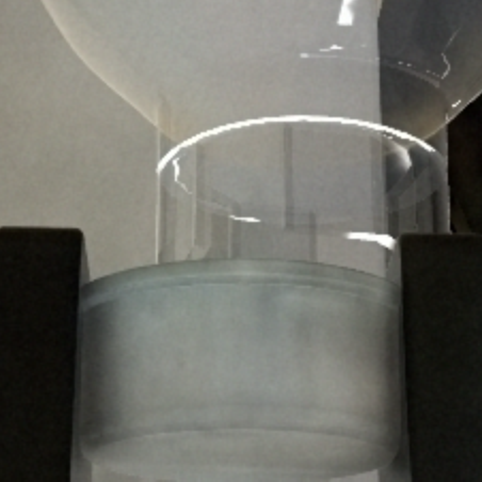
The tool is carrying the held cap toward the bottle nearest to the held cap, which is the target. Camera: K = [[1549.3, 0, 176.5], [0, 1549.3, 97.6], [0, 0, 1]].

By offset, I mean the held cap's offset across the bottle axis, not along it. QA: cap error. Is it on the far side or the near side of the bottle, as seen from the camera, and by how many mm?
Near side, 1.9 mm

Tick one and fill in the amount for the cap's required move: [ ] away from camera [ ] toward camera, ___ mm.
Away from camera, 1.9 mm

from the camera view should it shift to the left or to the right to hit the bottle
to the right
